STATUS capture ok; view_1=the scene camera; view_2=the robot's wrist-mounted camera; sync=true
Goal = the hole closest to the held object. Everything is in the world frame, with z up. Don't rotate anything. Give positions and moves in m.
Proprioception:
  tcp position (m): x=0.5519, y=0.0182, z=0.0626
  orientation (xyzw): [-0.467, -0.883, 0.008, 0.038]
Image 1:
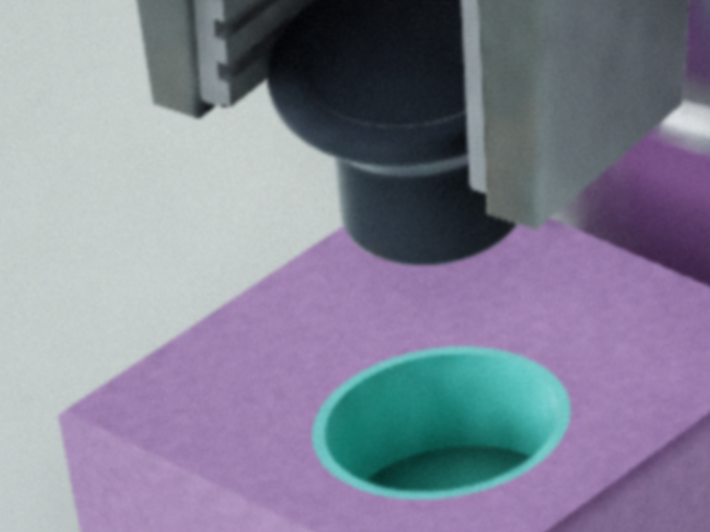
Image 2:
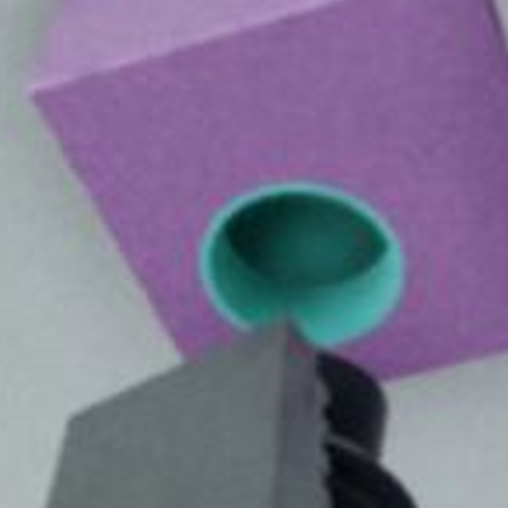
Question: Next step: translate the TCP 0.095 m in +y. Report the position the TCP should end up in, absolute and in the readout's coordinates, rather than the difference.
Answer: x=0.5519, y=0.1132, z=0.0626

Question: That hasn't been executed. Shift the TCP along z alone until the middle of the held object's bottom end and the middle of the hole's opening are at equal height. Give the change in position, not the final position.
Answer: x=0.0000, y=0.0000, z=-0.0222
